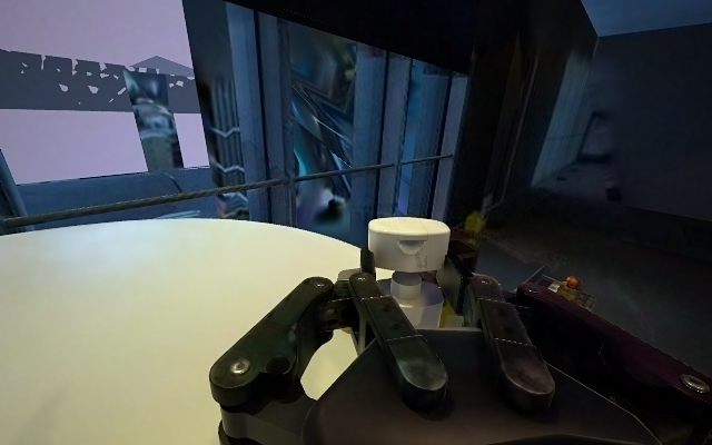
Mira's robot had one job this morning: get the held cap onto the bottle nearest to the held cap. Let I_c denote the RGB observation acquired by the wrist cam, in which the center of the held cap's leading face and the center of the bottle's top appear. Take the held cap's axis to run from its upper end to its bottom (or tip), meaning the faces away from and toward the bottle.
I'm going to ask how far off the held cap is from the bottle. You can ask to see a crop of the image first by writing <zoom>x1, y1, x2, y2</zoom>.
<zoom>340, 180, 460, 300</zoom>
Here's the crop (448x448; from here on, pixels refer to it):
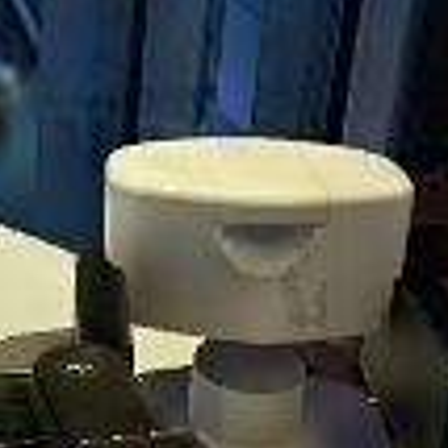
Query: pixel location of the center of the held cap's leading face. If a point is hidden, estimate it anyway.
[245, 299]
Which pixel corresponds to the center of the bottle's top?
[249, 361]
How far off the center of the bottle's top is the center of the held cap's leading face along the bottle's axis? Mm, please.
9.1 mm
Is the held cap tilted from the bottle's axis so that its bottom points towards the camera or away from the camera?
towards
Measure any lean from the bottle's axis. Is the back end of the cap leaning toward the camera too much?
No
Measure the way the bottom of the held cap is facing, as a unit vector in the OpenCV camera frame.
[-0.02, 0.95, 0.31]
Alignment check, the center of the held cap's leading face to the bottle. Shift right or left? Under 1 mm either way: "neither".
right
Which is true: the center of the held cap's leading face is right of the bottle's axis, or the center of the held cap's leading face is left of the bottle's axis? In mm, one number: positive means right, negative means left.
-1.6
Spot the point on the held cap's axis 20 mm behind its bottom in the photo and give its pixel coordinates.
[255, 184]
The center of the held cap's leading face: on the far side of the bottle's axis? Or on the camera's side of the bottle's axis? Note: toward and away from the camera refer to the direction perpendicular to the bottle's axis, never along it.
far side
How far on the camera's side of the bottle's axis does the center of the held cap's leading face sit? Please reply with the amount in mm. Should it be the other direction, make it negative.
-4.1
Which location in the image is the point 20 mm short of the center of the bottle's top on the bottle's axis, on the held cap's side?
[261, 251]
